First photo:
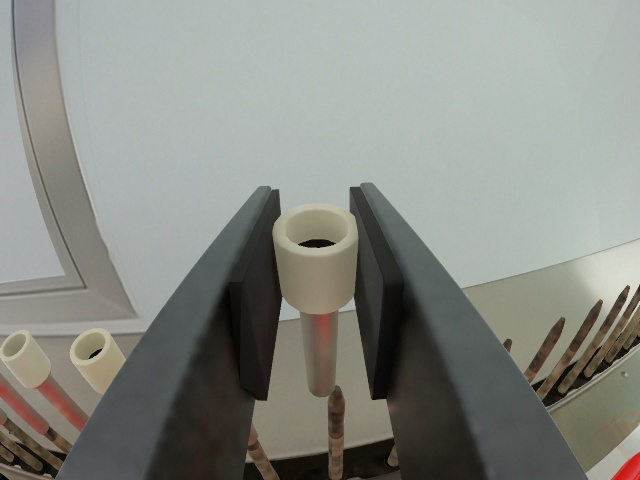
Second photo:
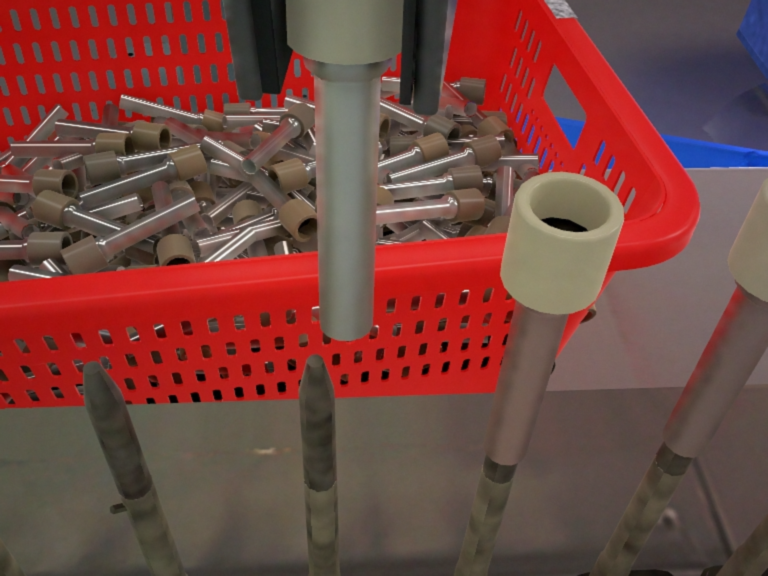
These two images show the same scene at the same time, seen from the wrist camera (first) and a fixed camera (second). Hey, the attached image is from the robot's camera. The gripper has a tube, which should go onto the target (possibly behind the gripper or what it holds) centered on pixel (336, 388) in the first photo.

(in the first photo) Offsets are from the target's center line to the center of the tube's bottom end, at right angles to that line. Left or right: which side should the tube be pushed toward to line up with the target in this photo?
right

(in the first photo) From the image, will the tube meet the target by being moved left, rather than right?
No

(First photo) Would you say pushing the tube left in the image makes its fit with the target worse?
Yes

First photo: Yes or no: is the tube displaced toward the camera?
Yes

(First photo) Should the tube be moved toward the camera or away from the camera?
away from the camera

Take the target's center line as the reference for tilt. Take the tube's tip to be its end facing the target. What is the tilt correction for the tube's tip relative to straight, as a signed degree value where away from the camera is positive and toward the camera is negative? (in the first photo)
-8°

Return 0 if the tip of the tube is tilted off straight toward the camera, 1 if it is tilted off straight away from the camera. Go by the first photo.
1
